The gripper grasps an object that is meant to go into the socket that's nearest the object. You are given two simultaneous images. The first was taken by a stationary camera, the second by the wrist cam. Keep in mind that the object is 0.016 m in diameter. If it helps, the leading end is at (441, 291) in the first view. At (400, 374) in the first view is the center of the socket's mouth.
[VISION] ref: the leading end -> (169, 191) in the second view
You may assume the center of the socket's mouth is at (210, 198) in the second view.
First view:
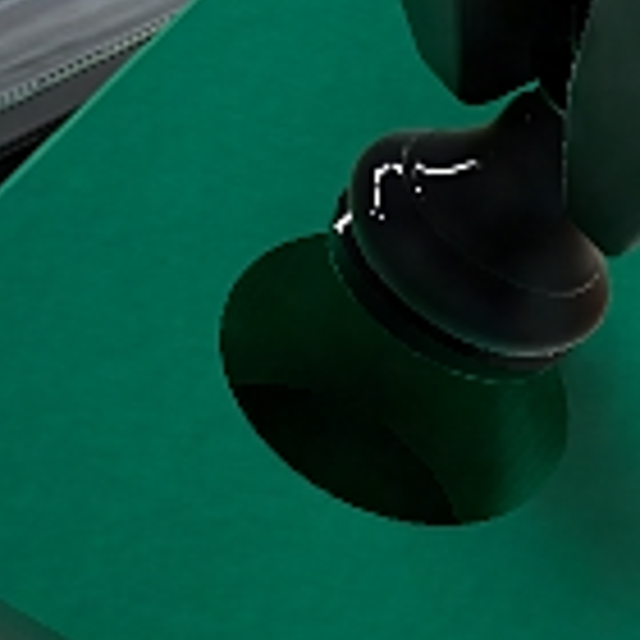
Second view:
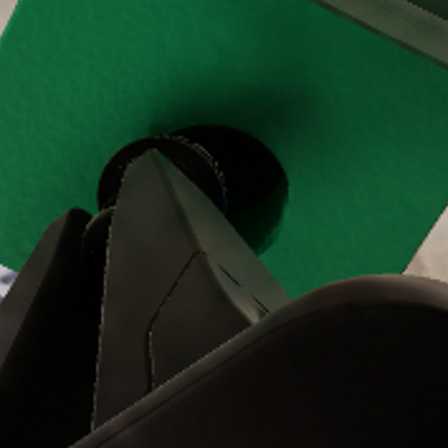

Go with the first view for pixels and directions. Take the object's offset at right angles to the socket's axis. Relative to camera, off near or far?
Far
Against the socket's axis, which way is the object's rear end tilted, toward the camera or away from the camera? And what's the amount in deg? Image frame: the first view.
away, 13.2°
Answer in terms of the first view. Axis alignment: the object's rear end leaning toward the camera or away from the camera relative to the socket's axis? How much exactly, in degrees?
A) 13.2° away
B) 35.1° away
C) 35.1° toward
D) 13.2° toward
A
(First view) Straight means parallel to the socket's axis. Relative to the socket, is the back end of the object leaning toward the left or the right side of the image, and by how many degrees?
Toward the right side, 3.6 degrees
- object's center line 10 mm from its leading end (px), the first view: (539, 166)
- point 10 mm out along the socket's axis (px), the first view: (475, 263)
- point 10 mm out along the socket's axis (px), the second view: (206, 236)
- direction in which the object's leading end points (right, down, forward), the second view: [0.28, -0.11, 0.95]
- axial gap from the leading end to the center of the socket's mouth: 1.9 mm
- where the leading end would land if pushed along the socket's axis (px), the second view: (170, 184)
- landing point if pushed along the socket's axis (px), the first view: (427, 311)
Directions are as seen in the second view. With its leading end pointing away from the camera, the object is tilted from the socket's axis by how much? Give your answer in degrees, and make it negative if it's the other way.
7.9
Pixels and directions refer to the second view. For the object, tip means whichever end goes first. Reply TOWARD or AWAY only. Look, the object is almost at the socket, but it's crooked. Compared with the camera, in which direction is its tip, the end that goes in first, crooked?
AWAY
